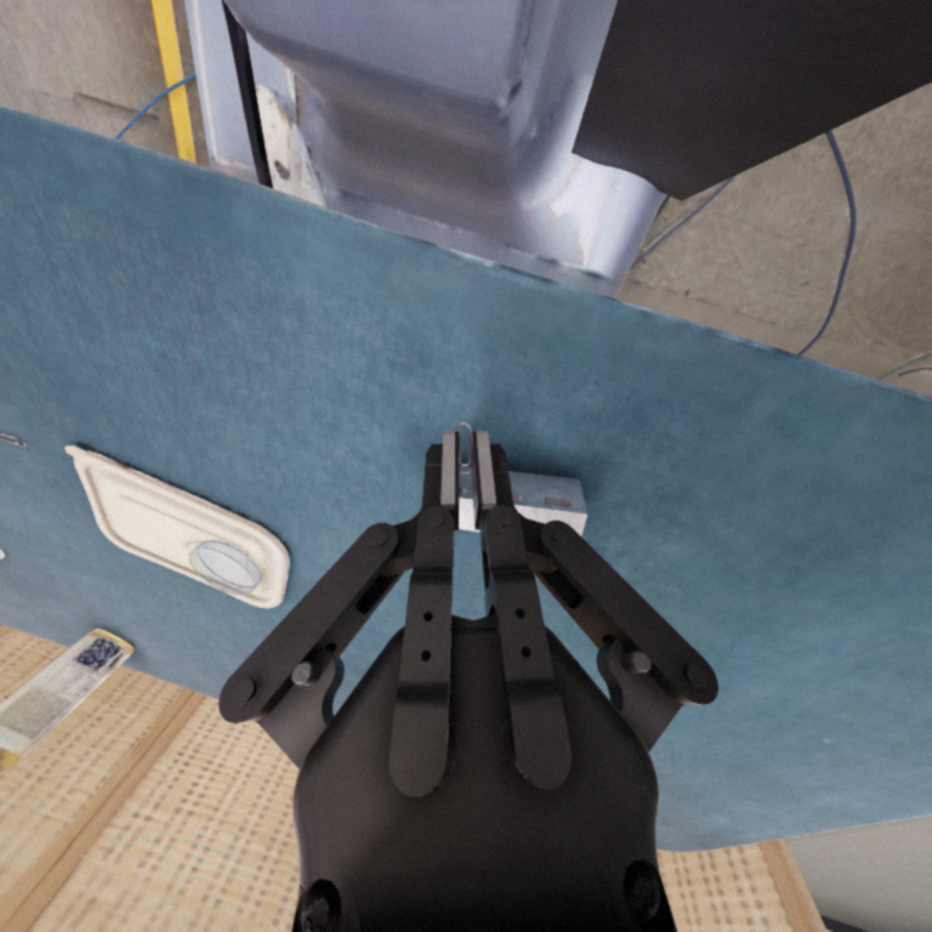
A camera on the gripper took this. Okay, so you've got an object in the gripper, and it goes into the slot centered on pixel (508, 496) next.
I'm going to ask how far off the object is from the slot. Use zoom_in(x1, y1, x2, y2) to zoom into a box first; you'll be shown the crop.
zoom_in(400, 370, 570, 540)
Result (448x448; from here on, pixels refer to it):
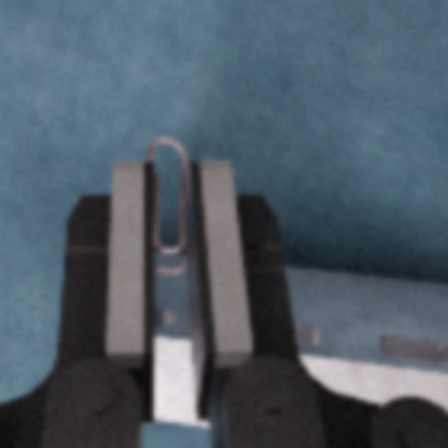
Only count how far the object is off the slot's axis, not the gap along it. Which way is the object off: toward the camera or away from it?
Toward the camera, 3.3 mm.
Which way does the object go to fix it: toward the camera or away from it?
Away from the camera, 3.3 mm.
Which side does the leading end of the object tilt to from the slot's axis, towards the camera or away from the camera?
Away
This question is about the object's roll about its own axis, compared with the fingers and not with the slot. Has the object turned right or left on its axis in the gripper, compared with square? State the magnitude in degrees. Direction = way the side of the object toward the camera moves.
Hard to tell from this view: somewhere between 36° left and 5° left. A closer look or another angle would help.
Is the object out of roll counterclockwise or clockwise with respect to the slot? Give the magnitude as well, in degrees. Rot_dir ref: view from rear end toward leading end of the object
Unclear from this view: probably between 20° clockwise and 10° counterclockwise. I'd look again from closer, or from another side.
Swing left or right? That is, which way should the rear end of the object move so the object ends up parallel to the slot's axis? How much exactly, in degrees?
0°
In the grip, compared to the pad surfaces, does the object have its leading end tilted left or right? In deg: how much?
0°
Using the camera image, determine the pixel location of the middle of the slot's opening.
(285, 332)
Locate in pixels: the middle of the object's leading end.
(168, 273)
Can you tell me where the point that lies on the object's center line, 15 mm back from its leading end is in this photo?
(169, 205)
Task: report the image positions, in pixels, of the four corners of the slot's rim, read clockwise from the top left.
(253, 319), (319, 327), (318, 347), (249, 338)
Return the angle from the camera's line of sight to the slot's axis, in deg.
53
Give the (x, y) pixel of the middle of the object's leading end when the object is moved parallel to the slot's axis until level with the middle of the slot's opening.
(167, 335)
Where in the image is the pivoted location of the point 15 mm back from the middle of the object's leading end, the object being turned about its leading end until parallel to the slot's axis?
(169, 202)
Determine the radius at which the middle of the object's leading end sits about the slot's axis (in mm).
23.1
